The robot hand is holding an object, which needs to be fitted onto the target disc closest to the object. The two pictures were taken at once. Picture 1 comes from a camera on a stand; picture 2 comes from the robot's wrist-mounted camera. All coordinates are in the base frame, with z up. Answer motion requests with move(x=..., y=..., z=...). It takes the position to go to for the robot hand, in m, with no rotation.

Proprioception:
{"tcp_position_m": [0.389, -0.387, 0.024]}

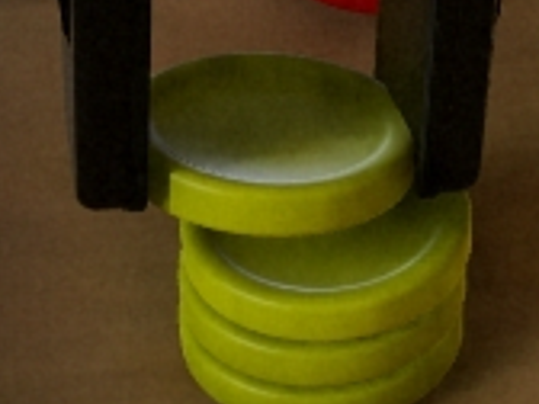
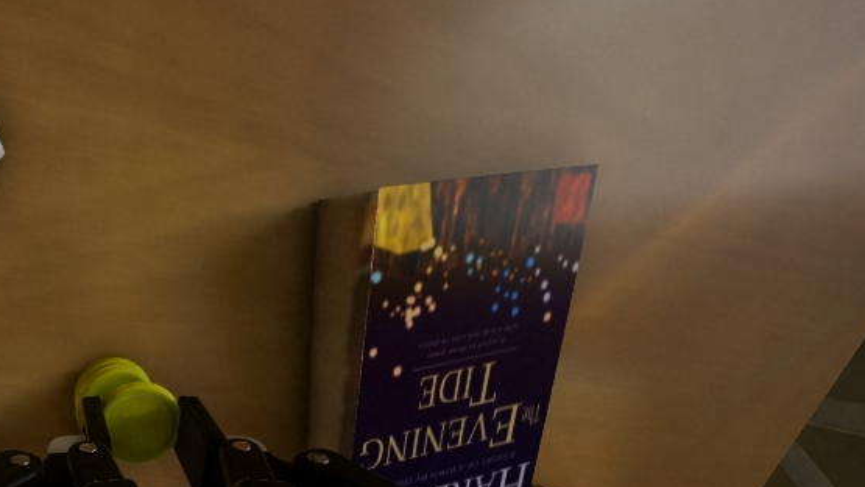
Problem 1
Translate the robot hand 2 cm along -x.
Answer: move(x=0.369, y=-0.387, z=0.024)
